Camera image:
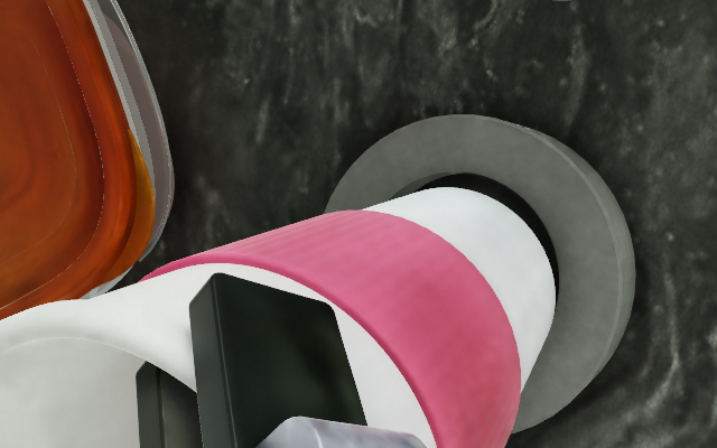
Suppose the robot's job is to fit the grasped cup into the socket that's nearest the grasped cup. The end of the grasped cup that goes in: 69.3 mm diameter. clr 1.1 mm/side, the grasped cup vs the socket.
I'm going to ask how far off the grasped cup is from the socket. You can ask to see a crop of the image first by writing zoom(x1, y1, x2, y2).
zoom(280, 68, 660, 448)
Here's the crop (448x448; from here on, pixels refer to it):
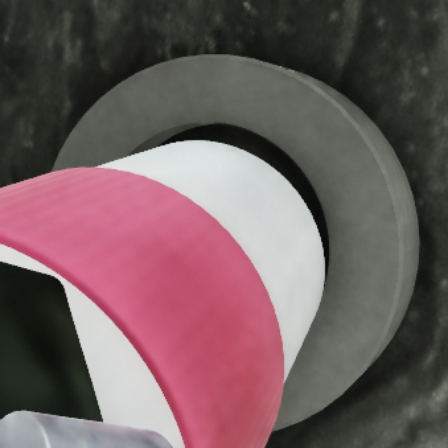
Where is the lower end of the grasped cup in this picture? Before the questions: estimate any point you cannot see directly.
(204, 258)
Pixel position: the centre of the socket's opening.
(204, 246)
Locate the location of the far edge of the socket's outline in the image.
(98, 275)
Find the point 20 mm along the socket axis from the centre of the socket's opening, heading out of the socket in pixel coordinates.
(178, 252)
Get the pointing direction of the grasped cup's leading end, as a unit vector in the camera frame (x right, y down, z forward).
[0.44, -0.22, 0.87]
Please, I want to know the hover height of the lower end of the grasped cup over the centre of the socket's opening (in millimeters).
8 mm
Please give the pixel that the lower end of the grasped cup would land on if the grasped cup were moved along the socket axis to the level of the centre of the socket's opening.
(213, 255)
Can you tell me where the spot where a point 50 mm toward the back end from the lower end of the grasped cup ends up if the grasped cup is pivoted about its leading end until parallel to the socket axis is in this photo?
(130, 279)
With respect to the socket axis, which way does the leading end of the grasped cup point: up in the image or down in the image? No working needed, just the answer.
up
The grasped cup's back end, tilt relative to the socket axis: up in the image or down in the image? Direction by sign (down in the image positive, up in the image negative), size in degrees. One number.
11
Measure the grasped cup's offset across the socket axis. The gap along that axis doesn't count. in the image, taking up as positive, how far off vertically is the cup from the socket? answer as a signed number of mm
-3 mm
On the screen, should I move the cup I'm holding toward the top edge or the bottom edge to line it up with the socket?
top
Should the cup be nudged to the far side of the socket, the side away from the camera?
Yes
